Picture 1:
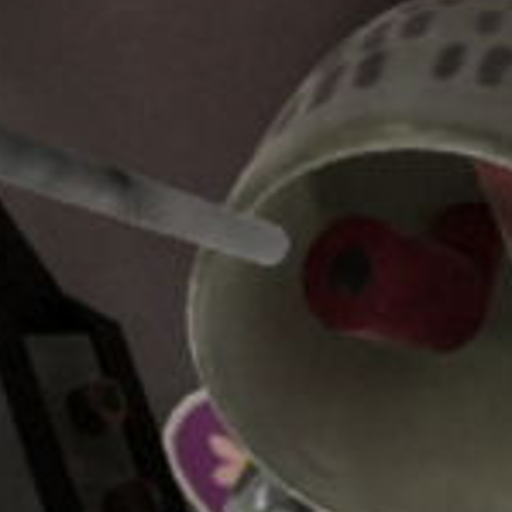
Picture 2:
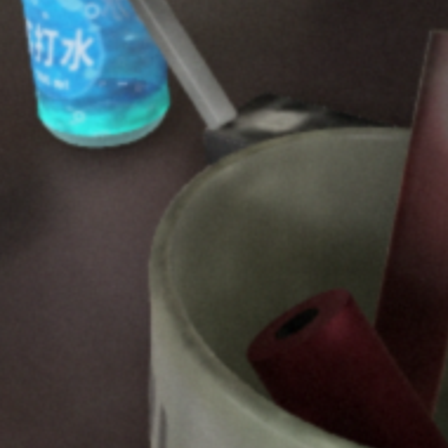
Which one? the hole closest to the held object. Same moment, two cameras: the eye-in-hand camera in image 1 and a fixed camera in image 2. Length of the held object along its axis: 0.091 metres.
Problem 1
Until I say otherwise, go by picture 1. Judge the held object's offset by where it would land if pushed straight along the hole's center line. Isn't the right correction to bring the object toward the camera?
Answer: No
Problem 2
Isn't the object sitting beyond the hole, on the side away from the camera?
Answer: No
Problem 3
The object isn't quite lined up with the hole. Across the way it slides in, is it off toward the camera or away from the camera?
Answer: toward
